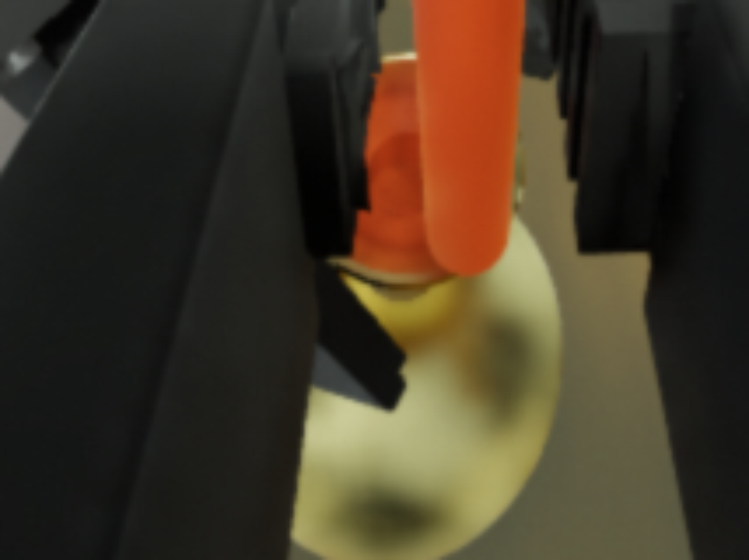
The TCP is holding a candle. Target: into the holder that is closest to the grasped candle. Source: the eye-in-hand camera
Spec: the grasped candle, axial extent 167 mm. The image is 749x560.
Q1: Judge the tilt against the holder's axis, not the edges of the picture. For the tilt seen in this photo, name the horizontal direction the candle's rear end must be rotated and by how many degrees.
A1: Right, 4°
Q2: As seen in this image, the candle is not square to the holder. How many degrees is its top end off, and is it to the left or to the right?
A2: 4 degrees, to the left
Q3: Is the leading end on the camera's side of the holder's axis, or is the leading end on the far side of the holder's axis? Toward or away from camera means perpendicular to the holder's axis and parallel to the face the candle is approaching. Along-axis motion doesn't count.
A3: Camera's side
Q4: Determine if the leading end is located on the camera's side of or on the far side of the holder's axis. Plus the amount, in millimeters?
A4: 10.0 mm to the camera's side
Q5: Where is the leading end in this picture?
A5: [467, 232]
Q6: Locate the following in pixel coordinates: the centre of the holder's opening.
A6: [409, 154]
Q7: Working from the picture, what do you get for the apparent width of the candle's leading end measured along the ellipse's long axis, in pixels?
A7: 90
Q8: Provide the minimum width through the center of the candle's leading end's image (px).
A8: 82
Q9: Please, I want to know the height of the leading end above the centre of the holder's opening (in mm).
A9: 0.5
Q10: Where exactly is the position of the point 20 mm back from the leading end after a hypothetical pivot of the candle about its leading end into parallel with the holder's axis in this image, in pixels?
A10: [480, 159]
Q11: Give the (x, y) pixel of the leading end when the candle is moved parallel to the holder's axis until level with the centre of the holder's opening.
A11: [467, 233]
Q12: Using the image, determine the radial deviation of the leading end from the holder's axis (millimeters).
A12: 14.0
